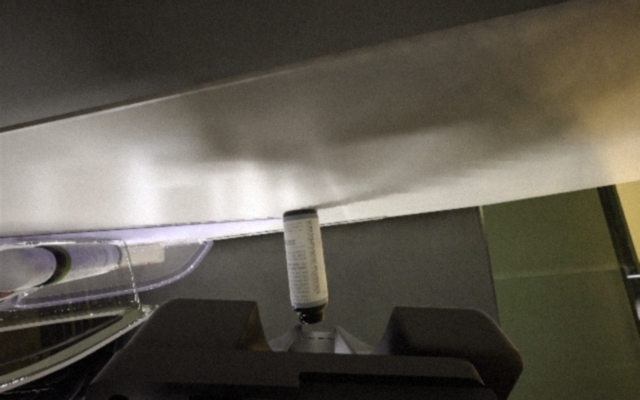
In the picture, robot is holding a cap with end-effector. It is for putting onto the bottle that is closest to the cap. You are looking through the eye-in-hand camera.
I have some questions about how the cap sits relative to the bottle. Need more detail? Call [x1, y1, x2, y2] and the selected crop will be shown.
[250, 290, 350, 390]
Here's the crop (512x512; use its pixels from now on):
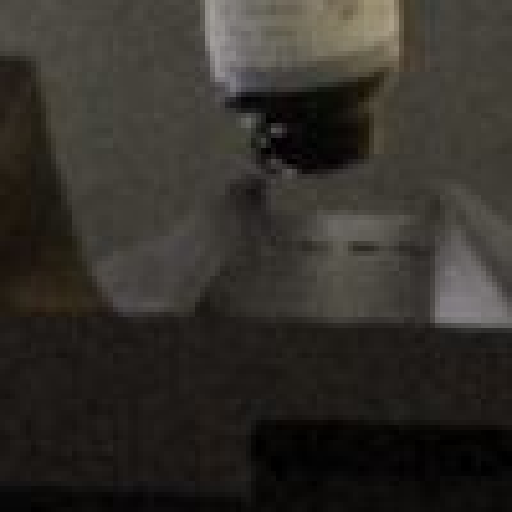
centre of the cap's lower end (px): [349, 216]
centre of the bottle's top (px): [317, 149]
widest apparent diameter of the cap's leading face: 173 px
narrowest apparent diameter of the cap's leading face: 5 px
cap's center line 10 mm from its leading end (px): [346, 313]
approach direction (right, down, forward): [-0.12, -0.98, 0.13]
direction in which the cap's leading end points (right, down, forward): [0.04, -0.86, 0.51]
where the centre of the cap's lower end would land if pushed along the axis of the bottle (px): [342, 151]
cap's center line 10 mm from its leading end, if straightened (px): [359, 303]
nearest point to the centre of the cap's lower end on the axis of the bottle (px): [324, 213]
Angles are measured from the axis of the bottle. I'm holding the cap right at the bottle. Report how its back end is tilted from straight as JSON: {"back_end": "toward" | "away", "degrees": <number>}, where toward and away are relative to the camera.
{"back_end": "toward", "degrees": 23}
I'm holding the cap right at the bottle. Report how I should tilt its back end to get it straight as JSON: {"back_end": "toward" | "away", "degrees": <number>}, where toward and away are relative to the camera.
{"back_end": "away", "degrees": 23}
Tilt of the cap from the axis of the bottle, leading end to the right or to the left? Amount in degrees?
10° right
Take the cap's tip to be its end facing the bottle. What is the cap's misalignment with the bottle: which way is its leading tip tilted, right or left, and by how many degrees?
Right, 10 degrees
